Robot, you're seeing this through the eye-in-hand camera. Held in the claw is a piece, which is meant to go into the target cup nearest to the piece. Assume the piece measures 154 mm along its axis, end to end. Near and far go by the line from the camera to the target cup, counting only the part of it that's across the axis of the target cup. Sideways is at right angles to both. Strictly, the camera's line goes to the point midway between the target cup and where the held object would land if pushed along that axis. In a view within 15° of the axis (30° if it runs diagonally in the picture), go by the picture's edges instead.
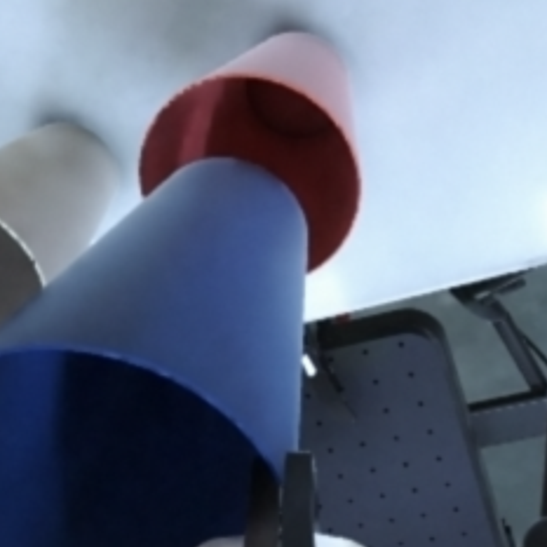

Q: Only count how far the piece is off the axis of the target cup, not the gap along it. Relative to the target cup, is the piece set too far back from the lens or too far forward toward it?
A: Too far back from the lens, 8.2 mm.

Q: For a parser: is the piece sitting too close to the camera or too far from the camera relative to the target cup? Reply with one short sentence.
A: It is too far from the camera.
